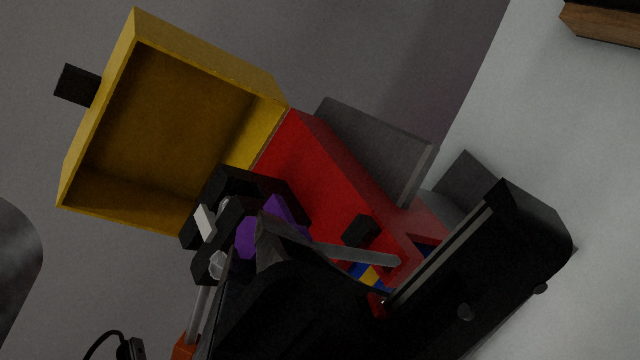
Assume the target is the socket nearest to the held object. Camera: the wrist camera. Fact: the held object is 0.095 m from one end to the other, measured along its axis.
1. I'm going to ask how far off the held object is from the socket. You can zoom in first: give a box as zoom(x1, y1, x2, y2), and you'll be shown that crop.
zoom(340, 200, 440, 300)
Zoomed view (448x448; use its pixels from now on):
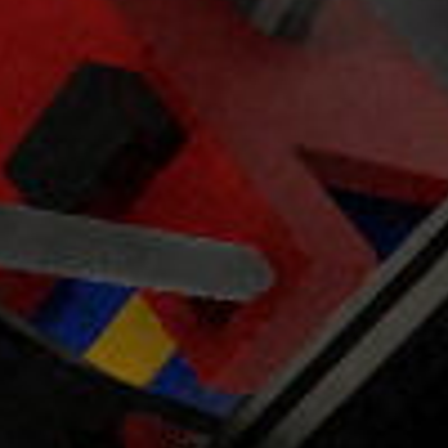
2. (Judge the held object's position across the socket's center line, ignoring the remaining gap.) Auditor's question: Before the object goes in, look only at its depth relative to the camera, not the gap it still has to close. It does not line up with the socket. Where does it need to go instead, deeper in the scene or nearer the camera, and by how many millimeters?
Deeper in the scene, 10 mm
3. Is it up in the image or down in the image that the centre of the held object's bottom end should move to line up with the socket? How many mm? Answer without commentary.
3 mm down
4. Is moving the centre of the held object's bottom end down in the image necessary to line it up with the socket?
yes
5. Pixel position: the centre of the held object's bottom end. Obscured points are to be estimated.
(267, 277)
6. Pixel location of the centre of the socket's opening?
(202, 294)
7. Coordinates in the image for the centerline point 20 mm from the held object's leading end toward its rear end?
(154, 259)
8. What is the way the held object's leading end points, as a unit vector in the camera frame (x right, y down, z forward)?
[0.71, 0.21, 0.68]
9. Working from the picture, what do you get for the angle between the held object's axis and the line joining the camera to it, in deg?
36
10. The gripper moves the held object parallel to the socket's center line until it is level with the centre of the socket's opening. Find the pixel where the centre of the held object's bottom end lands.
(274, 278)
